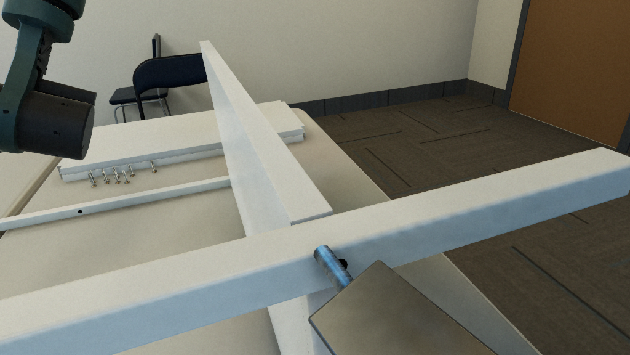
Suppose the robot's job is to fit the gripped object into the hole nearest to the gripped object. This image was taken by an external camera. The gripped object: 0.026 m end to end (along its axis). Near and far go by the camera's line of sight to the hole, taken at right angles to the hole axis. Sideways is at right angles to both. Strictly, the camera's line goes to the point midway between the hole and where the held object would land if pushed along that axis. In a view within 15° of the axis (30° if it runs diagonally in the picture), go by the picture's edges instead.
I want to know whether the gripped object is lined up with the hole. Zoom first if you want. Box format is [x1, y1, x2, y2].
[250, 190, 380, 320]
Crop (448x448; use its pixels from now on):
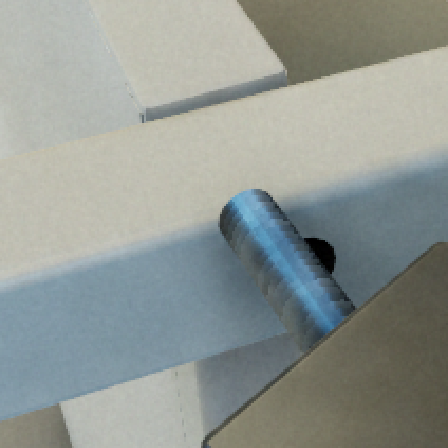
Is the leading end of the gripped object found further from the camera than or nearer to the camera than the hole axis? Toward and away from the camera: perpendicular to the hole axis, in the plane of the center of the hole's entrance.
Nearer
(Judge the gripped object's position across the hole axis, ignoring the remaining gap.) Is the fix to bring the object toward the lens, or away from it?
Away from the lens, 9.9 mm.
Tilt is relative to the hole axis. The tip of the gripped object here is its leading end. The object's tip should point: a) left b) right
b
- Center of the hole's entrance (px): x=300, y=268
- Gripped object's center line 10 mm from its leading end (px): x=301, y=292
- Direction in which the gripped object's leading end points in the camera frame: [-0.40, -0.40, 0.82]
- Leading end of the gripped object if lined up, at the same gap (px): x=305, y=277
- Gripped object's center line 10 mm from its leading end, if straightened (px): x=292, y=297
